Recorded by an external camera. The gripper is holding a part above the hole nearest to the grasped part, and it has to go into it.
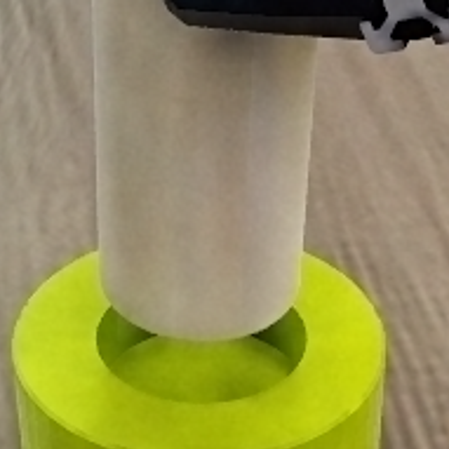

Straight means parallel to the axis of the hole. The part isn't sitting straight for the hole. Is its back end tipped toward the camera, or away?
Toward
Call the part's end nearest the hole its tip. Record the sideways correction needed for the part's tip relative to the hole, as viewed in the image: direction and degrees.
Right, 2°
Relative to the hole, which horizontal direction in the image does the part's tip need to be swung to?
Right
